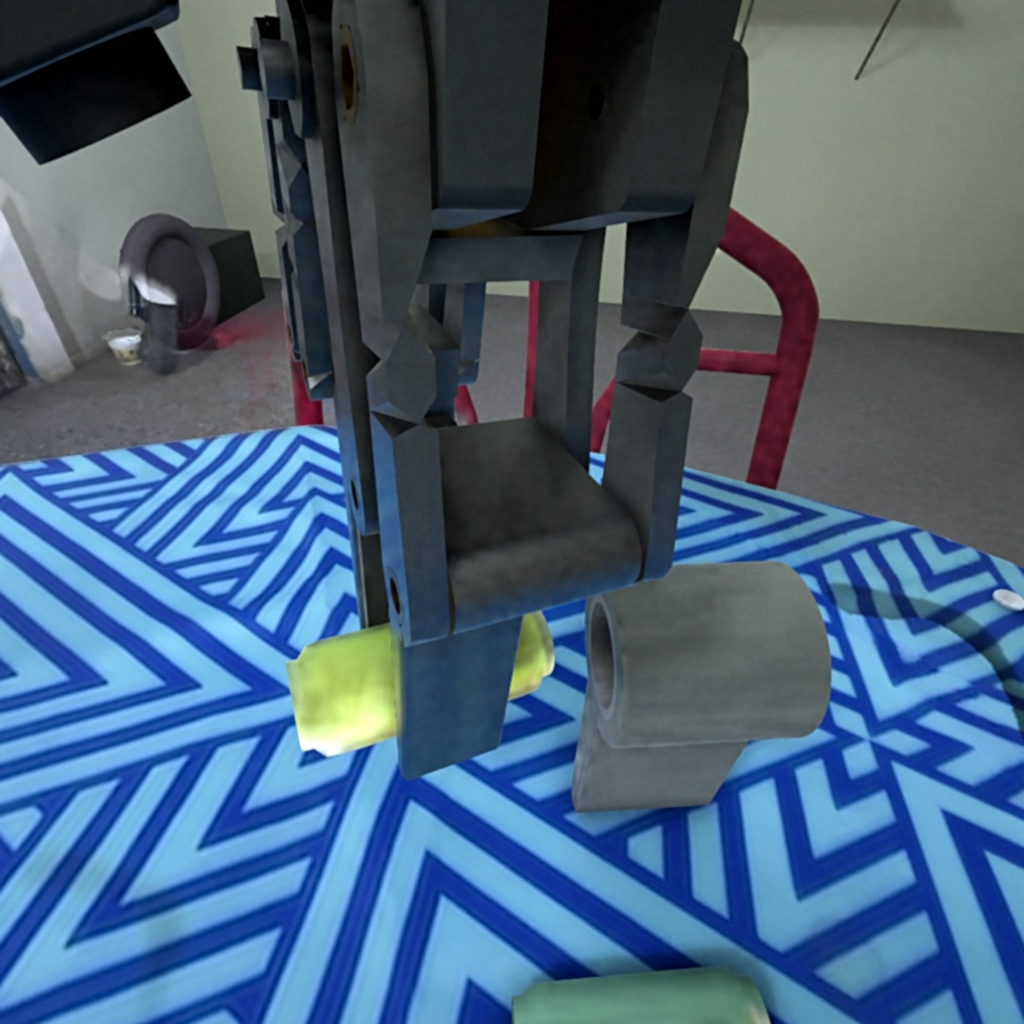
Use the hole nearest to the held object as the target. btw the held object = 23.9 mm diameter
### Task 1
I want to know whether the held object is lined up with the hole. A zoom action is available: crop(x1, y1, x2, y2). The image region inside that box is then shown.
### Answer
crop(170, 400, 730, 960)
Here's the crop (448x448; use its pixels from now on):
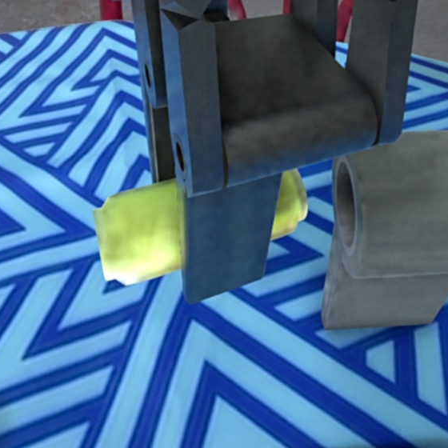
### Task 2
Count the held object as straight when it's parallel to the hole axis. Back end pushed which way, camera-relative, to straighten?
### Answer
Away from the camera.
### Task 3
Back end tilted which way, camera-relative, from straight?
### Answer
Toward the camera.
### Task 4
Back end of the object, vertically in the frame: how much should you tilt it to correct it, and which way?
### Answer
12°, up
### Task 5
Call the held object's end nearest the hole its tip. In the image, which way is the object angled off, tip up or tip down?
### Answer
Tip up
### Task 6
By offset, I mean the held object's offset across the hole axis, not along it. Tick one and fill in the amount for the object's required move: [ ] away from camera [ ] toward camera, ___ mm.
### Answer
Toward camera, 3 mm
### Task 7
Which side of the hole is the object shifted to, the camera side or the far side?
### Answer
The far side, 3 mm.
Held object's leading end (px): (293, 189)
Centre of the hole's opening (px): (345, 203)
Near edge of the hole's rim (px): (354, 204)
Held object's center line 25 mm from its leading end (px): (214, 212)
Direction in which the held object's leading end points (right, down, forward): [0.91, -0.17, 0.38]
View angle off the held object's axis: 68°
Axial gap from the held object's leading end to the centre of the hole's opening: 15 mm
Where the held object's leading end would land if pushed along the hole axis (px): (341, 187)
